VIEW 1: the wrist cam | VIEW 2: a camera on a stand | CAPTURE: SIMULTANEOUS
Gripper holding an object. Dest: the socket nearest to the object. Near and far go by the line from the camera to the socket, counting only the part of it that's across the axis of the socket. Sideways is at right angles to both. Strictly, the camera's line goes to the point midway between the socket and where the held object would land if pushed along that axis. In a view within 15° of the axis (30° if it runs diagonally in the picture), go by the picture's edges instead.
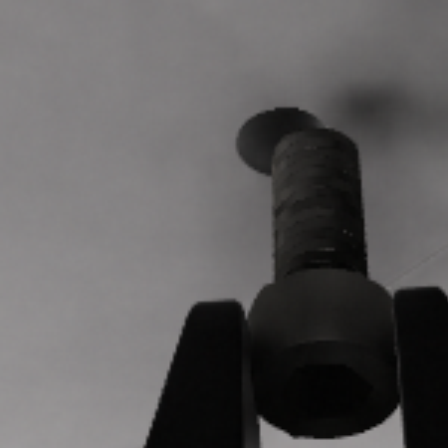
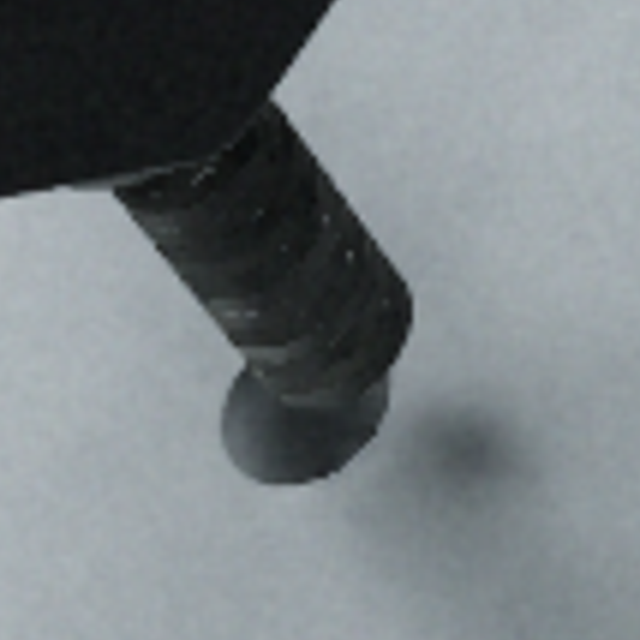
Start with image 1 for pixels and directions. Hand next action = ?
Move the object 3.0 mm to the left and 3.3 mm further from the camera. Then slide it straight in.
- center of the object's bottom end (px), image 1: (315, 156)
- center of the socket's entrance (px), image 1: (283, 143)
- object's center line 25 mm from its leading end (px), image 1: (324, 361)
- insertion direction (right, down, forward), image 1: [0.02, -0.71, 0.71]
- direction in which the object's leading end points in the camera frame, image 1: [0.02, -0.70, 0.72]
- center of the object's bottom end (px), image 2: (337, 336)
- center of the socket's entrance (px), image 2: (304, 401)
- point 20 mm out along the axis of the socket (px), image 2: (109, 163)
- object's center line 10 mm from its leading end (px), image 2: (243, 212)
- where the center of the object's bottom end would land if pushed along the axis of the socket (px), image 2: (386, 399)
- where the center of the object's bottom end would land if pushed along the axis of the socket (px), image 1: (313, 116)
